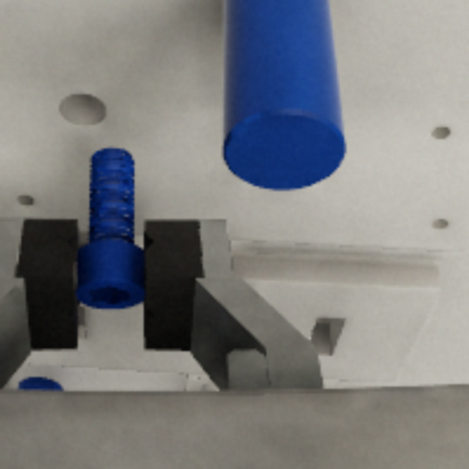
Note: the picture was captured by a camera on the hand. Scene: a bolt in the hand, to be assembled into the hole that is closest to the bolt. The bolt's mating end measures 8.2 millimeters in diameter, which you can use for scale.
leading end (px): [112, 159]
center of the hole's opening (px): [82, 110]
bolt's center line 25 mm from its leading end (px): [110, 281]
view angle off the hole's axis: 47 degrees
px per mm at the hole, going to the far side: 3.6
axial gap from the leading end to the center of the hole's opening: 7.9 mm
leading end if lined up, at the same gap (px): [78, 142]
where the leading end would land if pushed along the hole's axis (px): [115, 128]

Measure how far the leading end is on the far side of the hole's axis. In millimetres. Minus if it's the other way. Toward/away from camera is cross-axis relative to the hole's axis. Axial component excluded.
3.8

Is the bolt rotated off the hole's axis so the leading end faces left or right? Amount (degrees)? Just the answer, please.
left, 5 degrees

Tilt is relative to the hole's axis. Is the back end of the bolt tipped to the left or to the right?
right

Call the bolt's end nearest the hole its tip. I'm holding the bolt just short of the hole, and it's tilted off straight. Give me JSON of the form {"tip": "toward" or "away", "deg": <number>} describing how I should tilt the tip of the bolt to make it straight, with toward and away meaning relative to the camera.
{"tip": "away", "deg": 8}

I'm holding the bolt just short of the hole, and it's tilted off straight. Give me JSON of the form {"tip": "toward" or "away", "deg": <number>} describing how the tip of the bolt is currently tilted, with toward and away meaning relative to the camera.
{"tip": "toward", "deg": 8}
